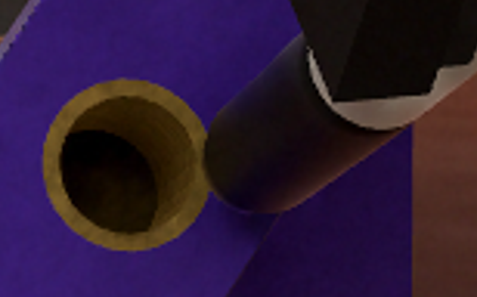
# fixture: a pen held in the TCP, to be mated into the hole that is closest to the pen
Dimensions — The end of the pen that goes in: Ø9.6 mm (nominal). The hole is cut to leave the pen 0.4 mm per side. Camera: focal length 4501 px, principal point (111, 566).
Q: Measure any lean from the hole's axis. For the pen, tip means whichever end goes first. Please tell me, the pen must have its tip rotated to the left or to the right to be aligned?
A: To the right.
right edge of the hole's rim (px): (196, 166)
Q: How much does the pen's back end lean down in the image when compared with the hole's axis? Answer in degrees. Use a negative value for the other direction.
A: -7
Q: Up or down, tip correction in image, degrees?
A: Up 7°
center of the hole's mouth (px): (128, 165)
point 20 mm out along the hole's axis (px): (173, 126)
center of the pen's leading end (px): (246, 167)
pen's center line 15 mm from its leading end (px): (310, 115)
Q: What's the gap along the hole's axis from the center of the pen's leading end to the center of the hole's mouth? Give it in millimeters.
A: Hard to tell when looking along the axis: roughly 0 to 23 mm. A side view would help.
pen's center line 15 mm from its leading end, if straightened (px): (285, 139)
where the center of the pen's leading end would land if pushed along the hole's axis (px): (242, 170)
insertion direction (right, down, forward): [-0.16, 0.05, 0.99]
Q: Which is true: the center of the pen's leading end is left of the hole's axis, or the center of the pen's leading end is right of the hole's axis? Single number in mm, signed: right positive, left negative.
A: 8.8
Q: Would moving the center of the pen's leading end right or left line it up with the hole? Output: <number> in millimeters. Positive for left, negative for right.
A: 8.8
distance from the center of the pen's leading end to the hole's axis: 8.8 mm
